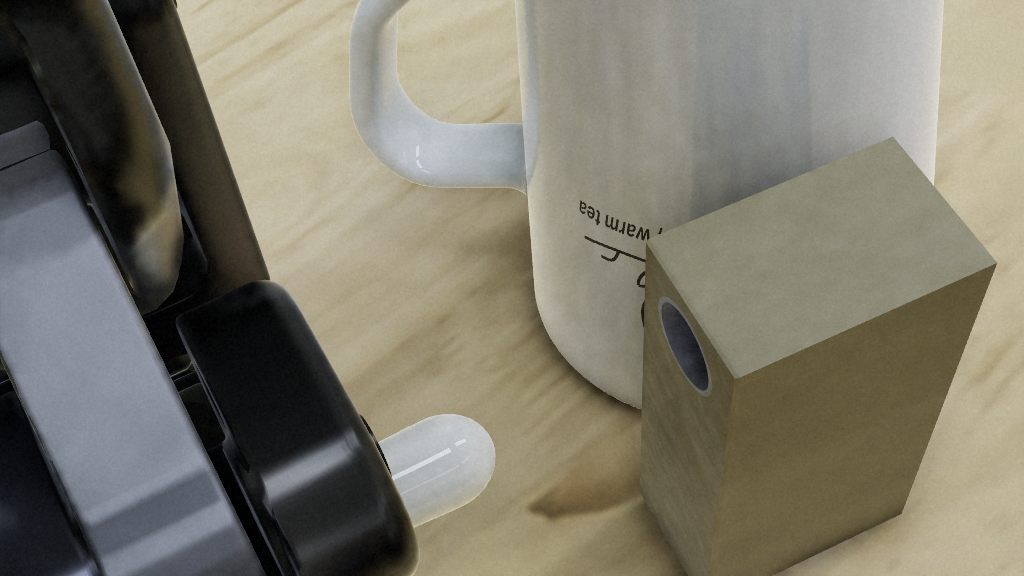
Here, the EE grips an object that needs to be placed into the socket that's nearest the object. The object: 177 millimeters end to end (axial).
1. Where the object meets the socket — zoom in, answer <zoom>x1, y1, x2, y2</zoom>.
<zoom>280, 116, 740, 576</zoom>
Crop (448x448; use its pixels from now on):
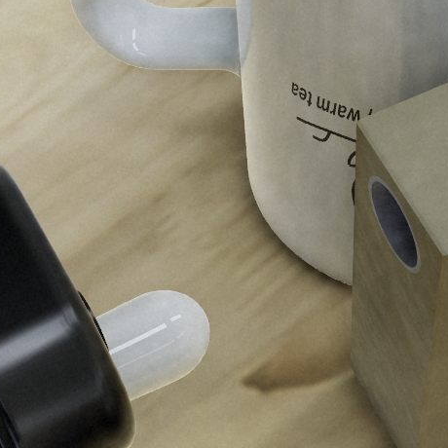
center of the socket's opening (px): [393, 224]
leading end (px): [205, 315]
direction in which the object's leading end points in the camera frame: [0.89, -0.39, 0.26]
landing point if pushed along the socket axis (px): [393, 232]
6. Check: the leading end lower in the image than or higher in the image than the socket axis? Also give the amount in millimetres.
lower, 1.1 mm
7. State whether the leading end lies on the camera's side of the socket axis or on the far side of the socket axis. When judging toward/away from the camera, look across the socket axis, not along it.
far side
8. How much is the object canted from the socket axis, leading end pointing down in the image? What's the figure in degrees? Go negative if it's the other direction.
-1
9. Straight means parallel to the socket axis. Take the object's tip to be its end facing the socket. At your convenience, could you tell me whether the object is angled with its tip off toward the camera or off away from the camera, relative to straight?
Away
